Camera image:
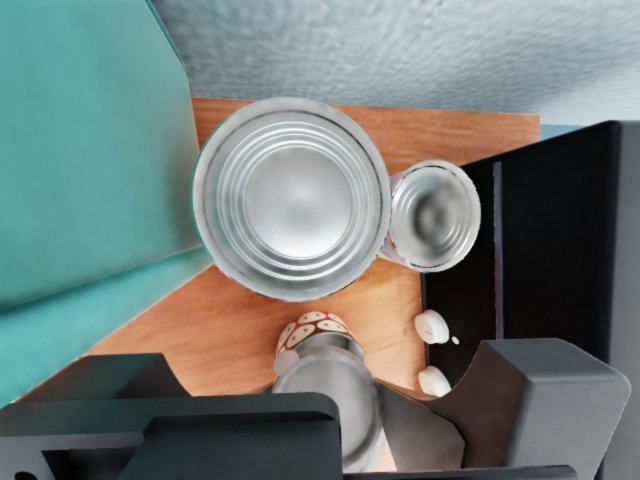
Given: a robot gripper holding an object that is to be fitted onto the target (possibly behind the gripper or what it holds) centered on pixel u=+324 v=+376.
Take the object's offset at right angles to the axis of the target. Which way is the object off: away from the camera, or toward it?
away
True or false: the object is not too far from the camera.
False
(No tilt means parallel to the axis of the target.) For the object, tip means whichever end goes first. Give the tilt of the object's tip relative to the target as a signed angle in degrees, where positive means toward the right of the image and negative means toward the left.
+11°
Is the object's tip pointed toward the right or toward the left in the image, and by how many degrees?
Toward the right, 11°
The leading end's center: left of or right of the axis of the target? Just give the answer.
Left
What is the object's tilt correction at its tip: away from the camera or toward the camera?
The tip needs 14° toward the camera.
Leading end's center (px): (324, 401)
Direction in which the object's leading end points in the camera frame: [0.01, 0.09, 1.00]
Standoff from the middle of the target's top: 0.0110 m
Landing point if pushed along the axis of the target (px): (320, 386)
